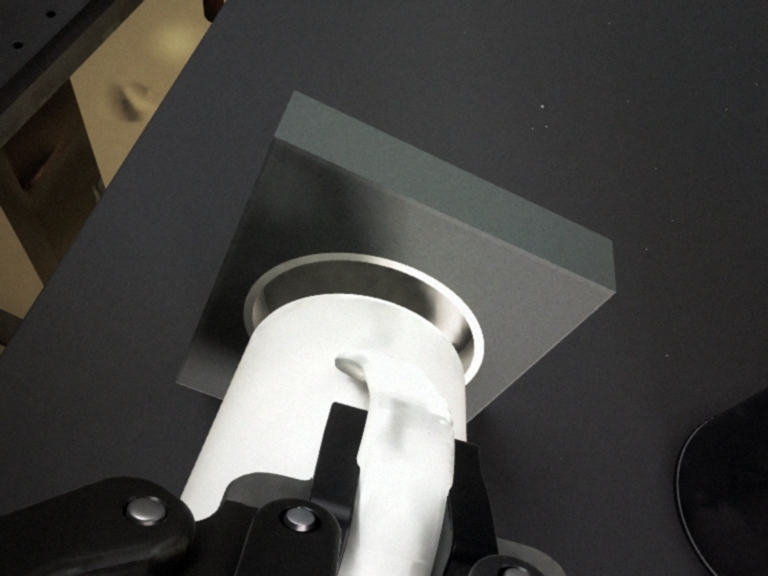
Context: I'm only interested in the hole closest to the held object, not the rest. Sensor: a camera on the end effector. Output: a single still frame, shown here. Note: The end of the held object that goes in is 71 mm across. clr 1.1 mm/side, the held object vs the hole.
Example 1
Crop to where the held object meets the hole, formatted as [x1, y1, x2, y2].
[160, 70, 600, 510]
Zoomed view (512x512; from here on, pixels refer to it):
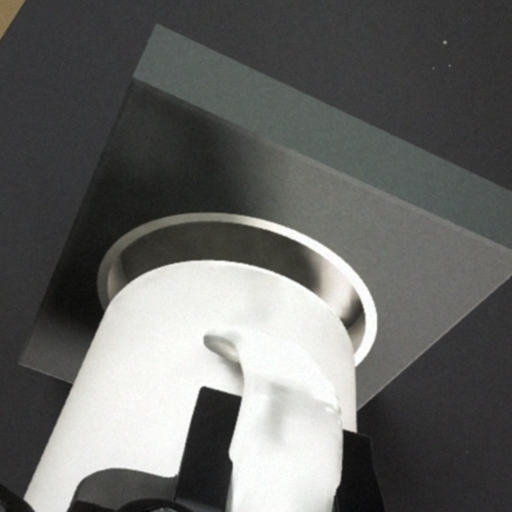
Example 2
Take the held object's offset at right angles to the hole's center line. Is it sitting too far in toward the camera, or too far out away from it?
Too far out away from it
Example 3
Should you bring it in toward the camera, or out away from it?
In toward the camera
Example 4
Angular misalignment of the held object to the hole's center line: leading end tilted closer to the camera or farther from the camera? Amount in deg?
farther, 4 deg
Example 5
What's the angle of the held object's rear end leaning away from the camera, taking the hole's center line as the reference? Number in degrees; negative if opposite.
-4
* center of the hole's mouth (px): [235, 313]
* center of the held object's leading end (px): [228, 347]
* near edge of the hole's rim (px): [255, 226]
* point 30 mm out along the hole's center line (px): [214, 405]
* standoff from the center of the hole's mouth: 9.1 mm
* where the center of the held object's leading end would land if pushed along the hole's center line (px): [234, 321]
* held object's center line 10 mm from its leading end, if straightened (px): [221, 377]
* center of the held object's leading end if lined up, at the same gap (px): [229, 339]
